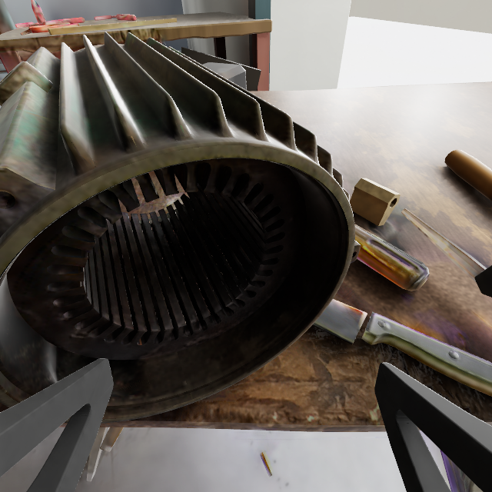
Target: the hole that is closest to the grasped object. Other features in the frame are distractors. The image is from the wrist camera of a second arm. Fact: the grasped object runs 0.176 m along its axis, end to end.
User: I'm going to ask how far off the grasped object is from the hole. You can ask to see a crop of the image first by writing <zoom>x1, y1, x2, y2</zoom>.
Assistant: <zoom>350, 160, 450, 260</zoom>
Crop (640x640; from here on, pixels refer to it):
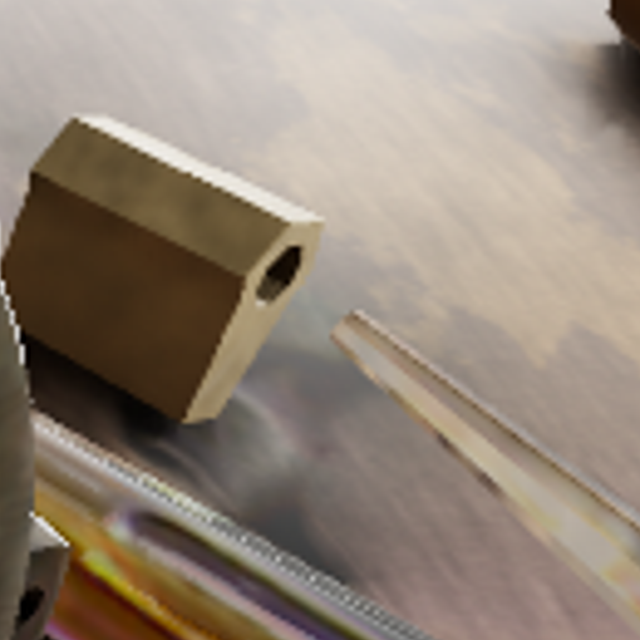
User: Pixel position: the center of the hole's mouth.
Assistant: [279, 275]
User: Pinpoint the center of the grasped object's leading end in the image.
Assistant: [346, 326]
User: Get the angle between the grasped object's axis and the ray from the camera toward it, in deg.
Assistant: 63°
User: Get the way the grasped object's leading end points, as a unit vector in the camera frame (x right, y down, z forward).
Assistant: [-0.36, -0.68, 0.64]
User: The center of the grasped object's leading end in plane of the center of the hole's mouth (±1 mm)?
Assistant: no
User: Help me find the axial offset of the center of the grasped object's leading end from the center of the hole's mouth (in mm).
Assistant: 17 mm
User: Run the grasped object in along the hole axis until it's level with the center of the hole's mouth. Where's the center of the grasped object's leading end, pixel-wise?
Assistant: [251, 277]
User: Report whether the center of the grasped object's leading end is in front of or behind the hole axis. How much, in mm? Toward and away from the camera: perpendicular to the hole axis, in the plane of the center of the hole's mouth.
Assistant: in front, 9 mm
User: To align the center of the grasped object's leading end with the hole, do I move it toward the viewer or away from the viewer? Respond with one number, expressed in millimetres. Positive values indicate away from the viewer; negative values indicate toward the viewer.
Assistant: 9
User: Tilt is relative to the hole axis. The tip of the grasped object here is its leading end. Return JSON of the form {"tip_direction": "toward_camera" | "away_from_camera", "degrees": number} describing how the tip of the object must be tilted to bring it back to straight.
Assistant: {"tip_direction": "toward_camera", "degrees": 8}
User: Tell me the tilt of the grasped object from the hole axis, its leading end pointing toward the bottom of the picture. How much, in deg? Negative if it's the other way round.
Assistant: -11
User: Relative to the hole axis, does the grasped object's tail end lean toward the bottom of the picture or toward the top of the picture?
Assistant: down
